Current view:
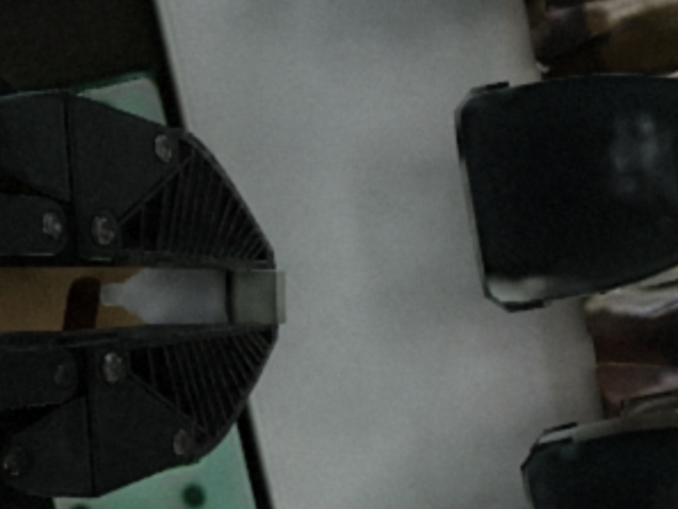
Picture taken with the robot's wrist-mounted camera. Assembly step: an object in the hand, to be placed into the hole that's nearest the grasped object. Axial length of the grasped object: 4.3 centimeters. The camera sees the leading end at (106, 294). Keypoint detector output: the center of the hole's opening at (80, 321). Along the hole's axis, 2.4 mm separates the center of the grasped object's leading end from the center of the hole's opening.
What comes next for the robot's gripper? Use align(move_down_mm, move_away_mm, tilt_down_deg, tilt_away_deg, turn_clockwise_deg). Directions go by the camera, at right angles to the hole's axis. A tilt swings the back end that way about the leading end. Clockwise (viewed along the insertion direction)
align(7.3, -3.1, 12, 7, 0)

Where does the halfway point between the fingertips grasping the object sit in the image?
(225, 296)

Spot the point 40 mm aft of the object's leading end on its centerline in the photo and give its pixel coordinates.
(268, 297)

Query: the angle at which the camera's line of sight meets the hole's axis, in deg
59 deg

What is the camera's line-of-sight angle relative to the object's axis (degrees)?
54 deg

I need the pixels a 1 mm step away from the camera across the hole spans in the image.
2.6

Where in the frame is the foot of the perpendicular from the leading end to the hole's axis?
(90, 323)

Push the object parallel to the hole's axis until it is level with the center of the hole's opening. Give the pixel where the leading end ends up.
(96, 292)
